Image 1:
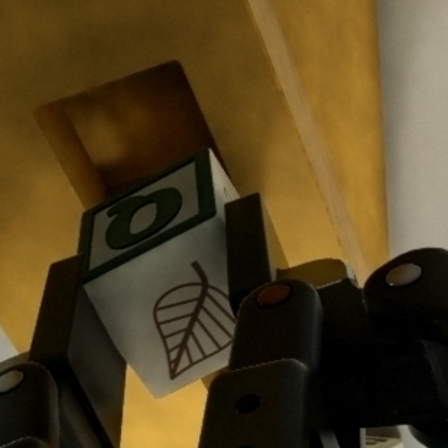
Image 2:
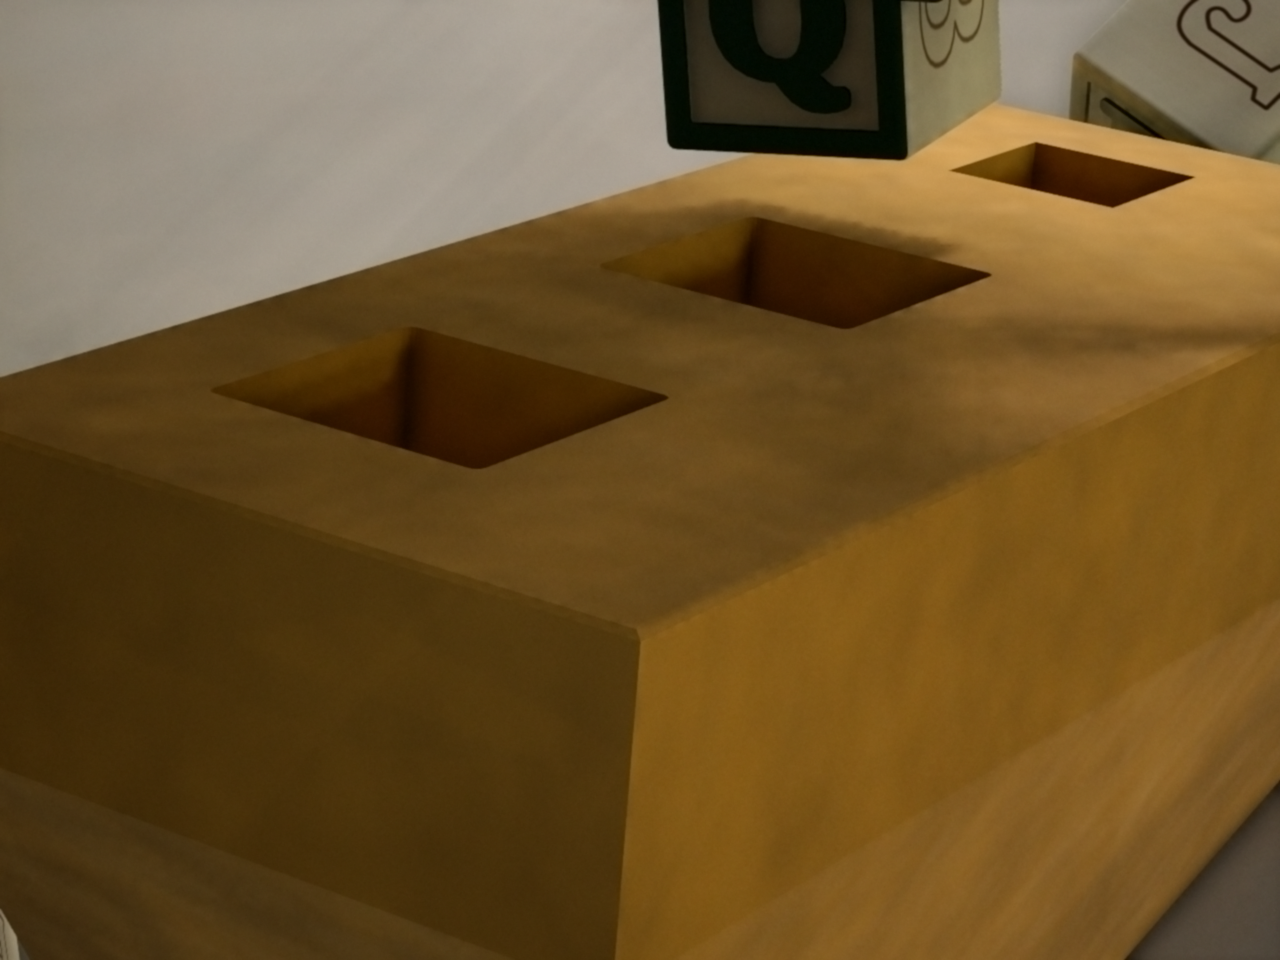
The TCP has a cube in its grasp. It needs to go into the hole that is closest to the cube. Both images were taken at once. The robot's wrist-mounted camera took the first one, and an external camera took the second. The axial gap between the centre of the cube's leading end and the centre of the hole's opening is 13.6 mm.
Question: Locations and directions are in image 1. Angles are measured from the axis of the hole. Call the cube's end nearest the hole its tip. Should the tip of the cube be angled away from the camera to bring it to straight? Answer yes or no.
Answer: no
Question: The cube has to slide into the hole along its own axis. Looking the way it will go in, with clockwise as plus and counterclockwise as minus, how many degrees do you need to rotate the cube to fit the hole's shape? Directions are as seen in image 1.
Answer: +8°
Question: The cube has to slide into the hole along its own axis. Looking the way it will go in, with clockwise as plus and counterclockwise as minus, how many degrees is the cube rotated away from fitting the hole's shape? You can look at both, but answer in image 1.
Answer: -8°
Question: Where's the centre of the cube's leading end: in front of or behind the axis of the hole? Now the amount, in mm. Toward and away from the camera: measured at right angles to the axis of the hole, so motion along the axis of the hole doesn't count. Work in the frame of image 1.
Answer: behind, 10 mm
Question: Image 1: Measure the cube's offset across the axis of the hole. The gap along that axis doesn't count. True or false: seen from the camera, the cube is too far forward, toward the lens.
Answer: False
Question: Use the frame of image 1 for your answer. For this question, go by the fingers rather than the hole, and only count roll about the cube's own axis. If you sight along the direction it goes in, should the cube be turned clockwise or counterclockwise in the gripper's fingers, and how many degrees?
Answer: Clockwise, 9 degrees
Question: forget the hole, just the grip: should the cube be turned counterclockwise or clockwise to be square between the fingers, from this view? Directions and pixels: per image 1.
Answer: clockwise
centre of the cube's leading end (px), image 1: (180, 234)
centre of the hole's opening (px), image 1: (135, 150)
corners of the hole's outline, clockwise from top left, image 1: (29, 109), (178, 58), (236, 189), (97, 231)
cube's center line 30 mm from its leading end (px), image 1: (184, 313)
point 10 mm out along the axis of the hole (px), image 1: (130, 175)
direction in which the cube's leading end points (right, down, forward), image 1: [-0.05, -0.50, 0.86]
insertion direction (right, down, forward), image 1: [0.03, -0.60, 0.80]
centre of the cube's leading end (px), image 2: (837, 125)
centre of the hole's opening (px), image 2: (796, 270)
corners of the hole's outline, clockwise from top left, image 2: (593, 266), (751, 215), (995, 274), (847, 330)
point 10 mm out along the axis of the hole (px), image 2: (804, 185)
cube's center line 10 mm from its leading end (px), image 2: (832, 41)
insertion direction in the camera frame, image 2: [-0.08, 0.94, 0.32]
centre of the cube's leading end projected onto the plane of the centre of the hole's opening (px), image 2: (826, 238)
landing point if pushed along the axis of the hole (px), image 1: (183, 197)
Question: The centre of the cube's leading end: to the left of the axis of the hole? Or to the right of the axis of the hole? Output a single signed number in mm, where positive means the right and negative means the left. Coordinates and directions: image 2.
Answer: 3
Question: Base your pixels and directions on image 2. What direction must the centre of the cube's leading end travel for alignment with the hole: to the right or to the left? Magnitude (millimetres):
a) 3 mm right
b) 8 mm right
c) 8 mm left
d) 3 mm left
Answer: d
